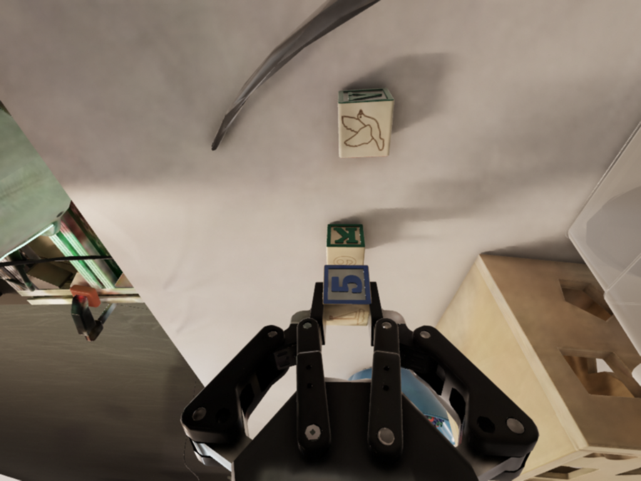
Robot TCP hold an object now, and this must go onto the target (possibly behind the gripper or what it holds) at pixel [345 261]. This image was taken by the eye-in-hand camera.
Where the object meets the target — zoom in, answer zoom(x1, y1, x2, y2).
zoom(270, 190, 420, 340)
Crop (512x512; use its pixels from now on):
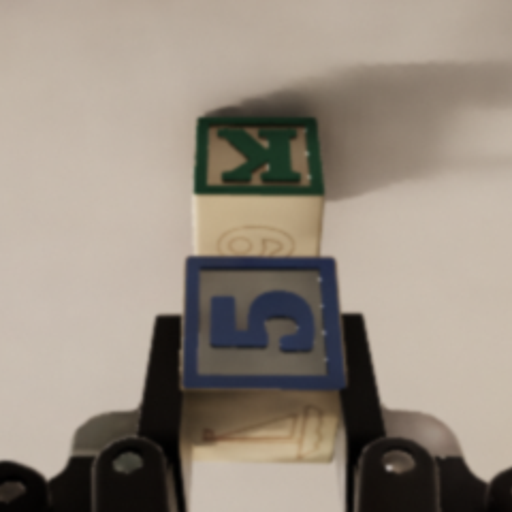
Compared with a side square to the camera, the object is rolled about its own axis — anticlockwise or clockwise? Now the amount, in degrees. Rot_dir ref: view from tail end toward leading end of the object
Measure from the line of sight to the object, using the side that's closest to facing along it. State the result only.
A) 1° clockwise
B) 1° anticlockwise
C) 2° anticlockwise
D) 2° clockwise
D
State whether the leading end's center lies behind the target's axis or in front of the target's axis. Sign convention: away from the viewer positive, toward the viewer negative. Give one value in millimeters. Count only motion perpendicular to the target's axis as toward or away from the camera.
-7.1
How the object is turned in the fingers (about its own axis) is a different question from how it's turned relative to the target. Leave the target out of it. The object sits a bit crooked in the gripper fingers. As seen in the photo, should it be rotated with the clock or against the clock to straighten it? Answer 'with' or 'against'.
against
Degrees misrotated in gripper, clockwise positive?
+2°
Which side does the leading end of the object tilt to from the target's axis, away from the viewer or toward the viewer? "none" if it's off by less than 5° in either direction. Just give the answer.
toward
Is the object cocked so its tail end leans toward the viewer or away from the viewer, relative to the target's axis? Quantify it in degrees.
away, 10°
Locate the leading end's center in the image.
[258, 297]
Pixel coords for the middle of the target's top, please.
[257, 244]
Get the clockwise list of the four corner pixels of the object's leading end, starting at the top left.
[184, 254], [336, 255], [324, 336], [189, 335]
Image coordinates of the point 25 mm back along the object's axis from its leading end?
[260, 408]
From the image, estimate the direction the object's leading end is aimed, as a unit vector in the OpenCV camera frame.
[0.04, -0.76, 0.65]
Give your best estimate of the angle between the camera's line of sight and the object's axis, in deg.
57°
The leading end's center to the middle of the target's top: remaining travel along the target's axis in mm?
23.4 mm
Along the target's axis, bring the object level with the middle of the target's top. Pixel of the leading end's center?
[256, 222]
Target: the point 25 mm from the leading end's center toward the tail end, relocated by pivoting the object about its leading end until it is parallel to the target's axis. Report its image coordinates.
[260, 395]
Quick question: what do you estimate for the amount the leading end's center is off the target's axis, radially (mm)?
7.1 mm
